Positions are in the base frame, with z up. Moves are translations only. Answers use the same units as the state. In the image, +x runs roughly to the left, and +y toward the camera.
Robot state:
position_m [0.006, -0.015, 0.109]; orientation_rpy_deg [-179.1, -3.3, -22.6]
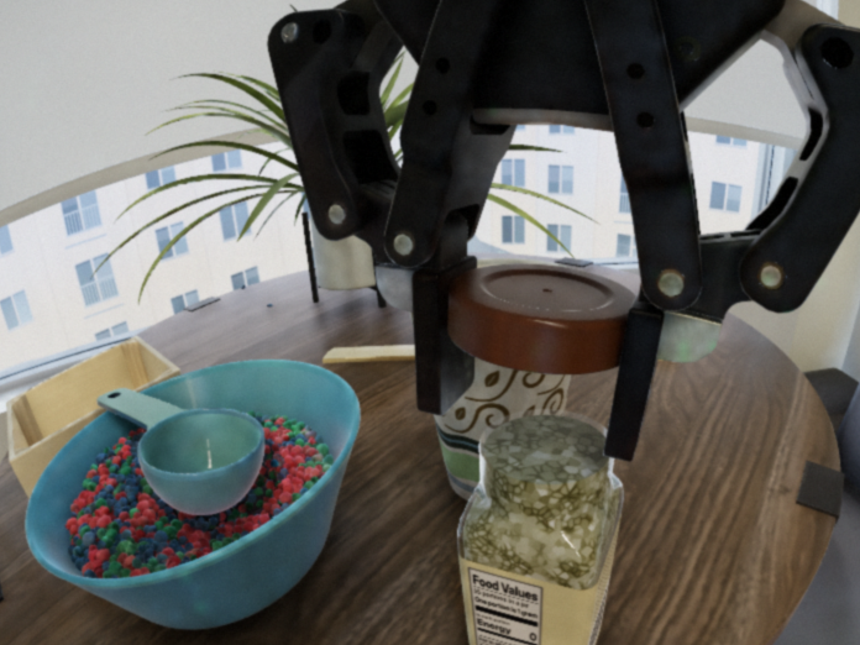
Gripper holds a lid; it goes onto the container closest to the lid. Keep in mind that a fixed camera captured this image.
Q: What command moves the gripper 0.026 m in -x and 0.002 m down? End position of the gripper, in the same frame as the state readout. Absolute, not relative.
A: [-0.020, -0.015, 0.107]
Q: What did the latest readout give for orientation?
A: [-179.1, -3.3, -22.6]
